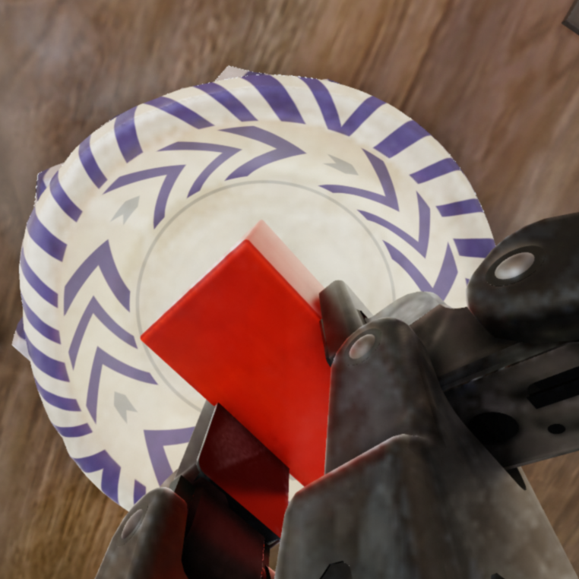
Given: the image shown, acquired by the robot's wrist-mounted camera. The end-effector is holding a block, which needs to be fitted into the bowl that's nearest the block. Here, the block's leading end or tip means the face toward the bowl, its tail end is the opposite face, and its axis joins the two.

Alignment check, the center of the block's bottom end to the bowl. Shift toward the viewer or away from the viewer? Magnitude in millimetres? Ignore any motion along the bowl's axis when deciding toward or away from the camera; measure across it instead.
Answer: away, 6.5 mm

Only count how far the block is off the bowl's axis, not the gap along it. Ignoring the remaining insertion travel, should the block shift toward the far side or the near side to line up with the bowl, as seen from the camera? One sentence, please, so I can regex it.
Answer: It should shift toward the far side.

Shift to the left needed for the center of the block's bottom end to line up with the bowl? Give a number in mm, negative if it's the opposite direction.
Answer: 8.2

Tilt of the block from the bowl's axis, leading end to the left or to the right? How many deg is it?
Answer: right, 1°

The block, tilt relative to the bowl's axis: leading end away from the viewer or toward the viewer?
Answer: toward
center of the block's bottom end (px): (298,335)
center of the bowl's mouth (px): (269,343)
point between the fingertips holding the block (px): (301,355)
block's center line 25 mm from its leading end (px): (298,382)
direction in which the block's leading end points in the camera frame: [-0.03, -0.29, 0.96]
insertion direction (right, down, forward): [-0.05, -0.23, 0.97]
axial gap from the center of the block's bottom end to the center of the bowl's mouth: 10.3 mm
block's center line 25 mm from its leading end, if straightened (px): (301,375)
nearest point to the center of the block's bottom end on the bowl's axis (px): (268,357)
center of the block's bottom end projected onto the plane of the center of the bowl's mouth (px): (297,324)
